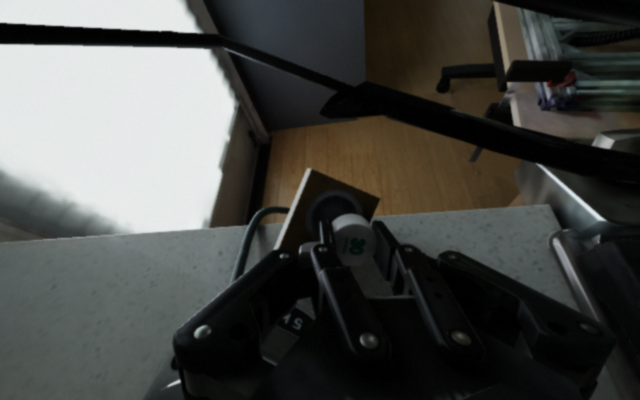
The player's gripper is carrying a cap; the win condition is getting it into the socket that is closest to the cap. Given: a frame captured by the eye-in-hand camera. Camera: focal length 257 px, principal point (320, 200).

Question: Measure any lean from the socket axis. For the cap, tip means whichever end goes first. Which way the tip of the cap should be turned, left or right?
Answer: It should be turned to the left.
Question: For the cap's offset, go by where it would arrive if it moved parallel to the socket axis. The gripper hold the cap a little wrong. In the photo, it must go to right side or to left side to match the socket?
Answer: Left side
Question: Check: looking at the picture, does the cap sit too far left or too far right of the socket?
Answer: Too far right
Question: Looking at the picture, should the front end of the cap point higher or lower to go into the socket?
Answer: lower
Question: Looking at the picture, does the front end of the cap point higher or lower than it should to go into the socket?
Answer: higher
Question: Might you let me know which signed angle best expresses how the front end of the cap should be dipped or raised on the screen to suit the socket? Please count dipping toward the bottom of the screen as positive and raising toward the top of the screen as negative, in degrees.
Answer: +10°
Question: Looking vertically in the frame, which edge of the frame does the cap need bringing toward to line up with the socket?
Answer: The top edge
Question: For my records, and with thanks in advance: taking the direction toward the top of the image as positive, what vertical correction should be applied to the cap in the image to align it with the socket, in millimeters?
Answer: +9.9 mm
